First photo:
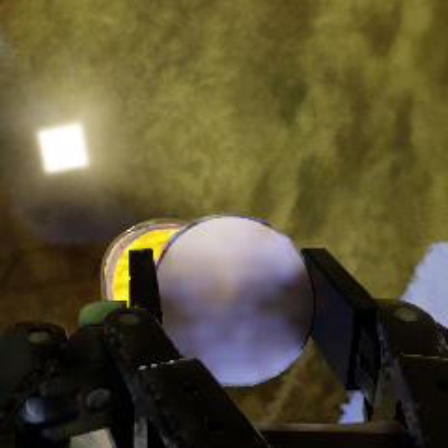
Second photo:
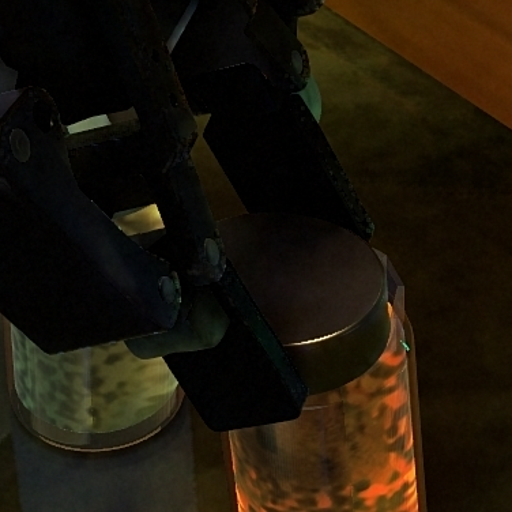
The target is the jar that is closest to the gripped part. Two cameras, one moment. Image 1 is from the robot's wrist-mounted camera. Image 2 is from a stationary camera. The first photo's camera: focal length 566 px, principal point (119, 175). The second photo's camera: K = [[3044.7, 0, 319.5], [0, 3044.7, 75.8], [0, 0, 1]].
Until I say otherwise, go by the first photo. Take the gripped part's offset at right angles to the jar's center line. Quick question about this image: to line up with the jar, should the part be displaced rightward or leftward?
It should be displaced leftward.
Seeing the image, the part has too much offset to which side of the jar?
The right
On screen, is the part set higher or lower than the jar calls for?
lower
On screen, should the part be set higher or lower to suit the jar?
higher
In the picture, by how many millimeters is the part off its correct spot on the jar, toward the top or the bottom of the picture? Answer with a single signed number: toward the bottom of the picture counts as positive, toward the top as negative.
+2 mm
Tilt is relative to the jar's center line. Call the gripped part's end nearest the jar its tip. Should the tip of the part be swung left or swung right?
It should be swung left.
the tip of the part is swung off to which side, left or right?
right
